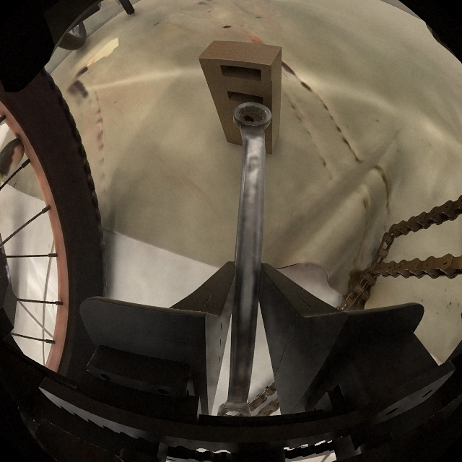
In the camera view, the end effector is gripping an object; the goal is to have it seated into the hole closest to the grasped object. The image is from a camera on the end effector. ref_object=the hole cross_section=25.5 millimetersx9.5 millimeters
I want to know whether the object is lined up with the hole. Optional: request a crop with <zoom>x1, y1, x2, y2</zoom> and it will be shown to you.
<zoom>160, 80, 360, 280</zoom>
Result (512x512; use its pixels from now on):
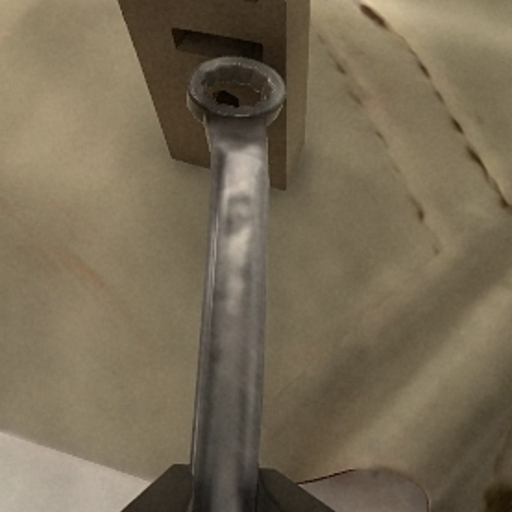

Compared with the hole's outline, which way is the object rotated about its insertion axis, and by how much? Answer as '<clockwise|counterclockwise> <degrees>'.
clockwise 10

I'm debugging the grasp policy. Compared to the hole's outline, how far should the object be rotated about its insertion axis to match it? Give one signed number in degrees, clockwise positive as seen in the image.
-10°

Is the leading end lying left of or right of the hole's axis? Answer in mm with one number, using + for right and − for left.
6.3

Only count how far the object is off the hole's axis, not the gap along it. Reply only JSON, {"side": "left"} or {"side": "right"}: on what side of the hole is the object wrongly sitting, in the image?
{"side": "right"}

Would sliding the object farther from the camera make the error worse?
No

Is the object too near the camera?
Yes

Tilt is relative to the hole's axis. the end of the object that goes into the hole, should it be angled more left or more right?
right
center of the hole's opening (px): x=217, y=46
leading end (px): x=235, y=64
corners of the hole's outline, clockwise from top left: x=170, y=27, x=262, y=43, x=264, y=68, x=176, y=50
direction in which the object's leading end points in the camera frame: [0.06, -1.00, 0.07]
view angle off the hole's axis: 50°
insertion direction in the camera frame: [0.39, -0.92, 0.10]
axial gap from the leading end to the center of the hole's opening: 5.0 mm
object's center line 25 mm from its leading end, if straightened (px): x=198, y=135
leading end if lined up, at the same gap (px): x=210, y=59
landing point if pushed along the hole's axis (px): x=242, y=51
